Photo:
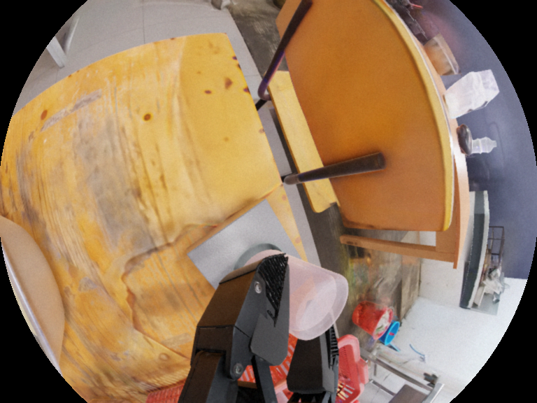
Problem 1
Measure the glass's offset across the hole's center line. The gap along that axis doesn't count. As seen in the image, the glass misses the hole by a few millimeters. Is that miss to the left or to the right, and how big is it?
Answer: To the left, 4.2 mm
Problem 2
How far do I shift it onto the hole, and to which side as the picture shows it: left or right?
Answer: 4.2 mm to the right
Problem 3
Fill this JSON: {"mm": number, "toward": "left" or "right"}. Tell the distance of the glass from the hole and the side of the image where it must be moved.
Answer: {"mm": 4.2, "toward": "right"}
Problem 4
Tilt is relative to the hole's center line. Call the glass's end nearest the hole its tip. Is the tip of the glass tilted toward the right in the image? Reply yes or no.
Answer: no
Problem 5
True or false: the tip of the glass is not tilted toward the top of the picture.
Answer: True
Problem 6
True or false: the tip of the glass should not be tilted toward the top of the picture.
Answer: False
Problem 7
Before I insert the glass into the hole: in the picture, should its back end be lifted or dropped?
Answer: Dropped
